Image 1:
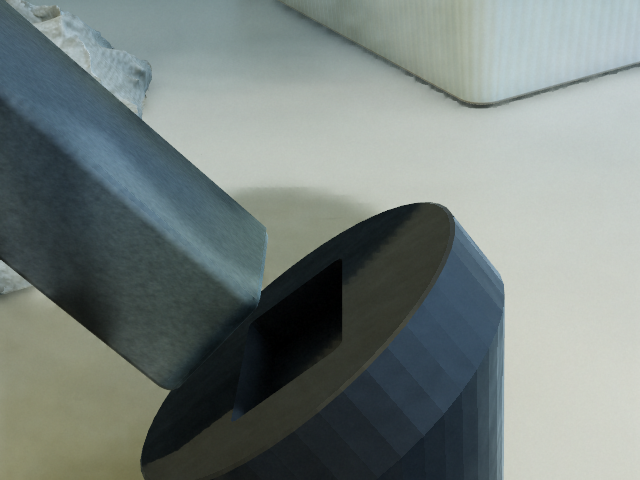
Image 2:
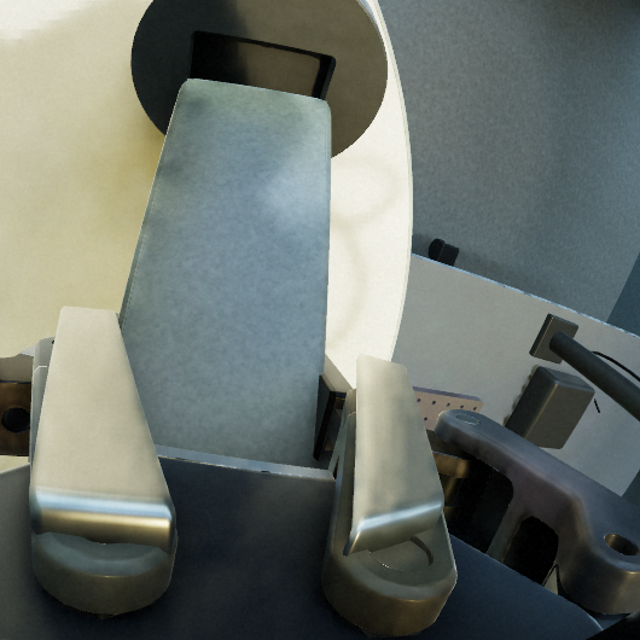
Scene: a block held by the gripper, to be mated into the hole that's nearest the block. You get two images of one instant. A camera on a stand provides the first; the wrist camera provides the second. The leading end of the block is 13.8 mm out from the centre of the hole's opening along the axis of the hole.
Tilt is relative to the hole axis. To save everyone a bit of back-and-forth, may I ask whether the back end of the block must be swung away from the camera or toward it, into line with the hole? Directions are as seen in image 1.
Toward
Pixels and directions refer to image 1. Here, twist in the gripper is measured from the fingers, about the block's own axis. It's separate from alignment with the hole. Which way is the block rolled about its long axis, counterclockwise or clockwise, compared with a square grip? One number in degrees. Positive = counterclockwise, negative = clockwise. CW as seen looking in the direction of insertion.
3
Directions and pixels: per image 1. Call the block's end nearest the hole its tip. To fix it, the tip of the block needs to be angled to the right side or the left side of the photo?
It needs to be angled to the left side.
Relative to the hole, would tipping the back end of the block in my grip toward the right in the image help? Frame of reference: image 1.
Yes
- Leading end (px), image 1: (227, 310)
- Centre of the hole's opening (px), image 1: (290, 333)
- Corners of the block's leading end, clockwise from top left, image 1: (273, 236), (262, 307), (173, 397), (198, 313)
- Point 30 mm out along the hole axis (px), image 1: (207, 239)
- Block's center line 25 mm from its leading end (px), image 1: (144, 241)
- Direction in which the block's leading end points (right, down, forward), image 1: [0.73, 0.64, 0.22]
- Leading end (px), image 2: (253, 116)
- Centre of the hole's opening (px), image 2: (257, 78)
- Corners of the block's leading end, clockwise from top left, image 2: (190, 75), (327, 98), (308, 154), (187, 134)
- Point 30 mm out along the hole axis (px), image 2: (251, 123)
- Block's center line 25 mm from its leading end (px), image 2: (245, 167)
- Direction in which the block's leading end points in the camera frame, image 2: [0.12, -0.90, 0.42]
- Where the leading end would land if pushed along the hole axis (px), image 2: (255, 96)
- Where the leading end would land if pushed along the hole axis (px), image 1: (265, 352)
